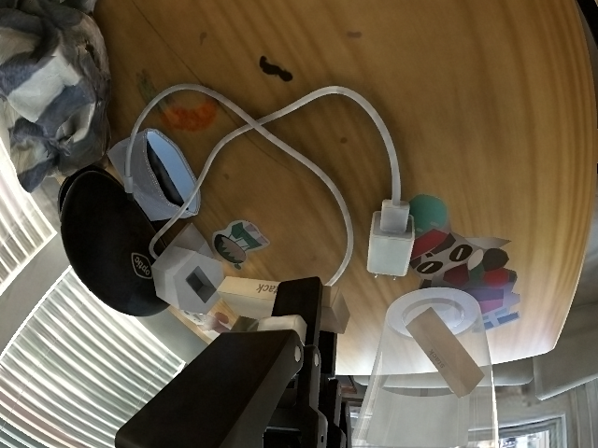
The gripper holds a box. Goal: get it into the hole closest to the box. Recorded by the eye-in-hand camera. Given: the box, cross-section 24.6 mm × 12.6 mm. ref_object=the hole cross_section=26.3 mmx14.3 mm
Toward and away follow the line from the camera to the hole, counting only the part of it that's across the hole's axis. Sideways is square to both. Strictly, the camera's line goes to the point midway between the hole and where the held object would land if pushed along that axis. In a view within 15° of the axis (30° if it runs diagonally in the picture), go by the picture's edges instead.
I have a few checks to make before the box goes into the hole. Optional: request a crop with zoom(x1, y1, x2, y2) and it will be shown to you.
zoom(150, 200, 370, 420)
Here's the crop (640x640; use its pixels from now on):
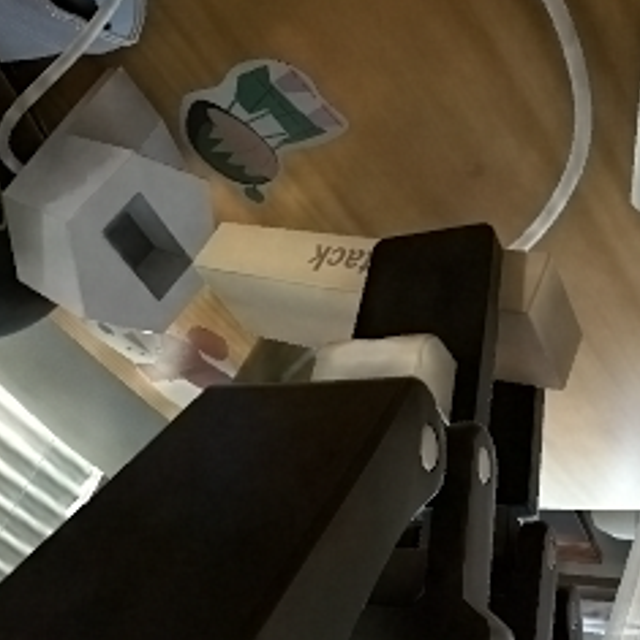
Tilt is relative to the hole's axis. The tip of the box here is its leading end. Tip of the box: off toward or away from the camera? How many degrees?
Toward, 2°
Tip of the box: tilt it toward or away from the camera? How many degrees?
Away, 2°
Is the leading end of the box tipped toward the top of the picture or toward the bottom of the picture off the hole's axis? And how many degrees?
down, 7 degrees
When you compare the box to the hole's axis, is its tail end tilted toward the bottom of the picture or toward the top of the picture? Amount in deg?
up, 7 degrees
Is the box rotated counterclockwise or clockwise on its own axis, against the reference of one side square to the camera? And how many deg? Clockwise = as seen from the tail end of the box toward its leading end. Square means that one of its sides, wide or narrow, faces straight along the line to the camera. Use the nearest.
clockwise, 33 degrees
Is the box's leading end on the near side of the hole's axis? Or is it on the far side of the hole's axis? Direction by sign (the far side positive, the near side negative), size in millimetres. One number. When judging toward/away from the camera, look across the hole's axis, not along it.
2.0
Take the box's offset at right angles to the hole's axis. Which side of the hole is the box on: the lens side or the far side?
the far side
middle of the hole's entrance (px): (148, 247)
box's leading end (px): (234, 279)
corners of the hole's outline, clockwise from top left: (139, 190), (193, 261), (159, 302), (100, 231)
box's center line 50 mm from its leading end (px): (430, 309)
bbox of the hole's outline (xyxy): [100, 190, 193, 302]
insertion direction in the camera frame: [-0.80, -0.06, 0.59]
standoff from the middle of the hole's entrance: 30.8 mm
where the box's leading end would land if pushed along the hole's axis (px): (155, 249)
